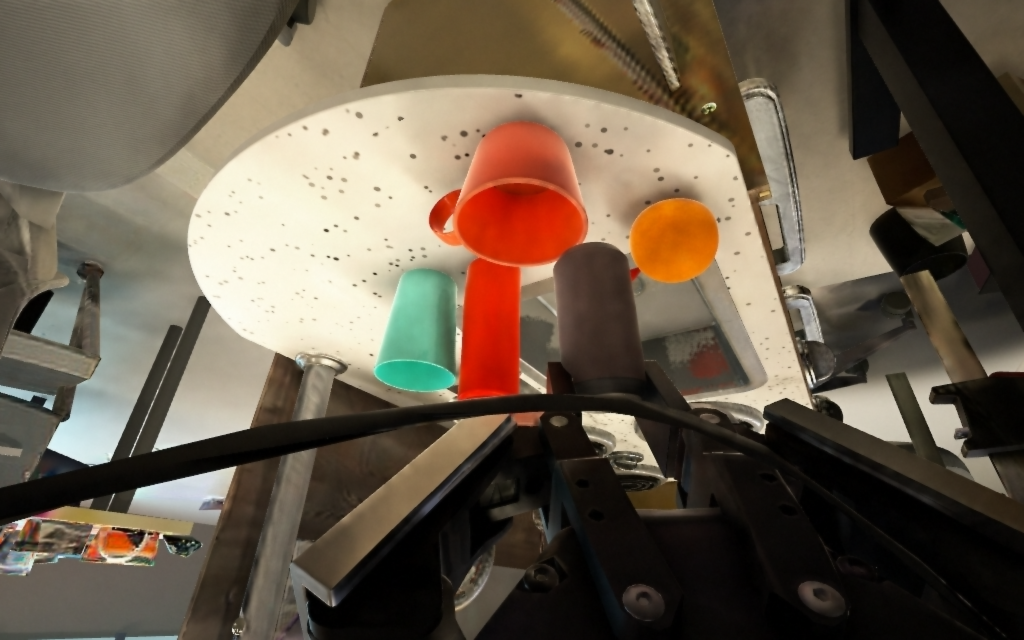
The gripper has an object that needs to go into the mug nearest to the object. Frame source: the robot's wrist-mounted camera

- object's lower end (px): [589, 258]
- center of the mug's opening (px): [520, 228]
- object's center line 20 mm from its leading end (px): [595, 307]
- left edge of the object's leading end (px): [555, 261]
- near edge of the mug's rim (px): [516, 182]
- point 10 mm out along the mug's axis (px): [519, 246]
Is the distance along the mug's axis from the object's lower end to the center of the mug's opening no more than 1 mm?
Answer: no
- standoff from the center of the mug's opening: 0.028 m
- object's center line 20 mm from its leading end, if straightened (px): [591, 305]
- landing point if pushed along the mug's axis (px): [586, 201]
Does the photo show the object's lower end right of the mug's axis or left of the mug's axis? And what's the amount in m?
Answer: 0.028 m right
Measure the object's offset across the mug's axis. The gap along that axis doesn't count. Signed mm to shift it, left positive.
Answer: 28 mm
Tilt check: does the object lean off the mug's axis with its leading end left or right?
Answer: left
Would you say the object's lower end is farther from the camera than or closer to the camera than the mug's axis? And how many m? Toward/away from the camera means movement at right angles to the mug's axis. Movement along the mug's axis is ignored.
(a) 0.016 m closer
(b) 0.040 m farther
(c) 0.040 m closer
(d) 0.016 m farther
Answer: a
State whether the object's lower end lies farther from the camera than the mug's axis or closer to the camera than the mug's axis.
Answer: closer
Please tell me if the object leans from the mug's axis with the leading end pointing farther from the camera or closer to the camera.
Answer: closer
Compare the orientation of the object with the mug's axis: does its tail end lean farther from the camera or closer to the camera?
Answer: farther
